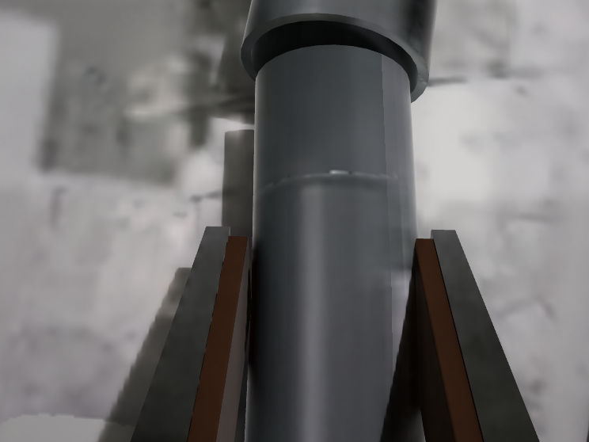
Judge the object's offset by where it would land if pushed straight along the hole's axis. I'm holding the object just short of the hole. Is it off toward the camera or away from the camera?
It's off away from the camera.
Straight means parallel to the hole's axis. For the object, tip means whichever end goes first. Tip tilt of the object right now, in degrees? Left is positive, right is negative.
+8°
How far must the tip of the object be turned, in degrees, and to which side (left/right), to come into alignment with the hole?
8 degrees, right
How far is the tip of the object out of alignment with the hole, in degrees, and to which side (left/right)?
8 degrees, left
